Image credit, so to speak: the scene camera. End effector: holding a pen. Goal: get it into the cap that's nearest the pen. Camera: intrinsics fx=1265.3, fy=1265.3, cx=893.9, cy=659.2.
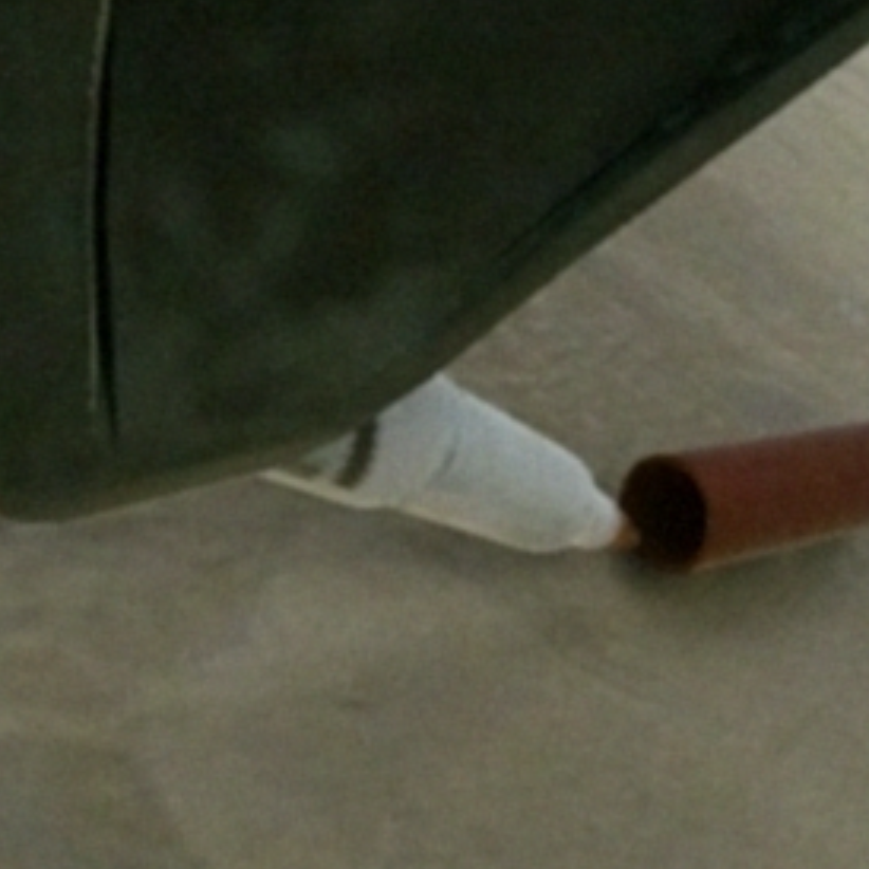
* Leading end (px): (632, 539)
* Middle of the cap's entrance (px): (664, 514)
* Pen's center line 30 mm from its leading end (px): (438, 452)
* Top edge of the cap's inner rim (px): (651, 462)
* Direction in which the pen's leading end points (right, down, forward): [0.21, 0.09, 0.97]
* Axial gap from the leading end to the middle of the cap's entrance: 3.7 mm
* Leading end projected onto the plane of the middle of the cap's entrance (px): (659, 533)
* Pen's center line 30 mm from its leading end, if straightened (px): (337, 604)
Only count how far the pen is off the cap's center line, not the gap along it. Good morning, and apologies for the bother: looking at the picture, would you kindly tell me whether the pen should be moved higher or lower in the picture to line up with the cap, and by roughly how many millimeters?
Higher, by 1.5 mm
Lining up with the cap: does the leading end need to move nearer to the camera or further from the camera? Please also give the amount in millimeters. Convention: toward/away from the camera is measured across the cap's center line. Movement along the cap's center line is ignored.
Nearer, 1.0 mm
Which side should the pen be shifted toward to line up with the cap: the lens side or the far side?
the lens side
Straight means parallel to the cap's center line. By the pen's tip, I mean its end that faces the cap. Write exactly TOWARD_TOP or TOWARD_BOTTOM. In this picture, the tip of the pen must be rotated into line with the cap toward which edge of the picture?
TOWARD_TOP
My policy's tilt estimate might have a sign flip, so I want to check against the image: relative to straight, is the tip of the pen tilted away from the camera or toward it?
The tip is tilted away from the camera.
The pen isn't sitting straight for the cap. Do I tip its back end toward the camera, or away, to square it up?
Away
